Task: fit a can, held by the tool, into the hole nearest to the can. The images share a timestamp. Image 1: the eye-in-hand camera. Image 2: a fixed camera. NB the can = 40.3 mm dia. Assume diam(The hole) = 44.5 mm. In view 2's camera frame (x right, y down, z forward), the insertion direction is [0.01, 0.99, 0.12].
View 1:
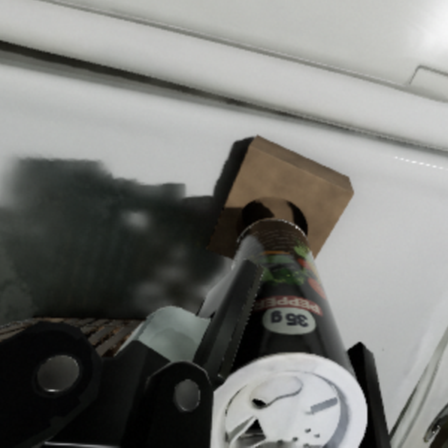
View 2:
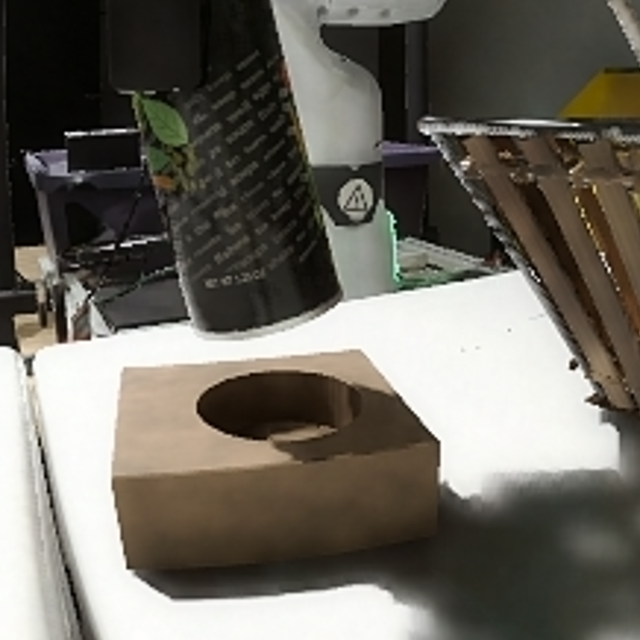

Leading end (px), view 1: (272, 253)
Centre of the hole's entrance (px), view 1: (271, 229)
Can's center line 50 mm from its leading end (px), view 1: (276, 313)
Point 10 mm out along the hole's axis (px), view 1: (269, 238)
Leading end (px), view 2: (268, 312)
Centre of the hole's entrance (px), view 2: (279, 402)
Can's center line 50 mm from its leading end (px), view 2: (219, 123)
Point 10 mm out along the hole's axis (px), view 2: (278, 367)
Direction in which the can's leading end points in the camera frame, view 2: [0.23, 0.97, 0.11]
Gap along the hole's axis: 24.6 mm
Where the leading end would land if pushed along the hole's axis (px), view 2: (271, 398)
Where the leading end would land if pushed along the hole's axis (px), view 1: (277, 229)

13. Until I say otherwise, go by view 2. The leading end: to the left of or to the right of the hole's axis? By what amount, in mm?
Left, 2.1 mm

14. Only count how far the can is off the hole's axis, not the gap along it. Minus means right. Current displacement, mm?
2.1 mm

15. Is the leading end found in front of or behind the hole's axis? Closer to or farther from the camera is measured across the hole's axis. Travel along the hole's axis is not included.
Behind

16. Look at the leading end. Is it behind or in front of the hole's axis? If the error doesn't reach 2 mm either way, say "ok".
Behind

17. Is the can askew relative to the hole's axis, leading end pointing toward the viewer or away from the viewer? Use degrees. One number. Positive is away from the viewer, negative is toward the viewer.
-2

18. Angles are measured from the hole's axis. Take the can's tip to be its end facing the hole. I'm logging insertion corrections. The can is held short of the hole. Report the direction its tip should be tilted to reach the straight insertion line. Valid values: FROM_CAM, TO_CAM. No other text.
FROM_CAM

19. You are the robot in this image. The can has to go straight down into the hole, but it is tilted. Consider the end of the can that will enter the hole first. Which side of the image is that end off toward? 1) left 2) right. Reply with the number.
2

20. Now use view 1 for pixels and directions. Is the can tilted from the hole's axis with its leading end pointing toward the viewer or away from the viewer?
Away

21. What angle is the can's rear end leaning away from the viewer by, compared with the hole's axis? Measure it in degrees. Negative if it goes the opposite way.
-11

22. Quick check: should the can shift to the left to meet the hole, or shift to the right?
It should shift to the left.

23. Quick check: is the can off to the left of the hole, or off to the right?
It's off to the right.
